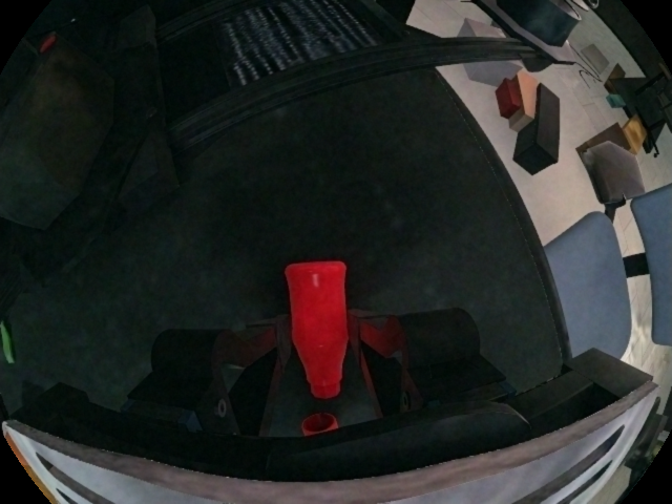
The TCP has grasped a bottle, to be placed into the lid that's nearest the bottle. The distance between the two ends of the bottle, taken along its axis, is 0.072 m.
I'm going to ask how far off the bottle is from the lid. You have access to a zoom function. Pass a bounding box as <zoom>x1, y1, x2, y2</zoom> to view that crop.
<zoom>230, 310, 420, 500</zoom>
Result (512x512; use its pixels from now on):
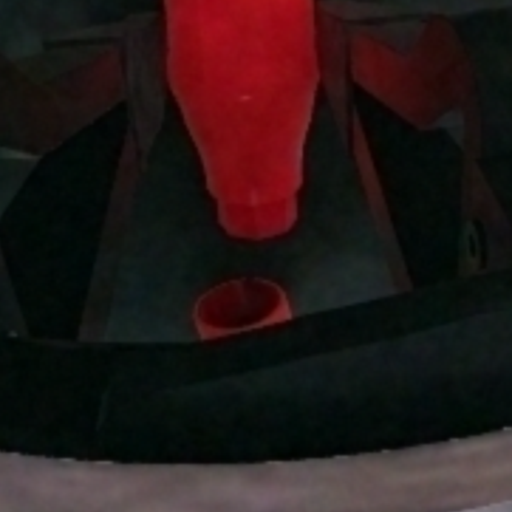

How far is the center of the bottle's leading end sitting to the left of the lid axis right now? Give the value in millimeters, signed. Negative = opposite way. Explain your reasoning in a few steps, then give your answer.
Leading end at (258, 220), lid at (238, 303)
Gap along the axis ≈ 20.6 mm
Pushed straight in, it lands at (279, 295)
Its miss has a component of 41.3 px to the right
Scale that way ≈ 4.62 px/mm
Offset = 41.3 / 4.62 = 8.9 mm
So: -8.9

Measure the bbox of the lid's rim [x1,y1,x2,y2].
[200, 281, 277, 327]

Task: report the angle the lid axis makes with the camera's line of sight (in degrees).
54

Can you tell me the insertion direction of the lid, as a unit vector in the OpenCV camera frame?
[0.21, 0.98, 0.01]

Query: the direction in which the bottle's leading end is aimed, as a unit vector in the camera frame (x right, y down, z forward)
[0.07, 1.00, 0.01]

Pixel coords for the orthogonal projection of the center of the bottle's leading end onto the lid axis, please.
(215, 228)
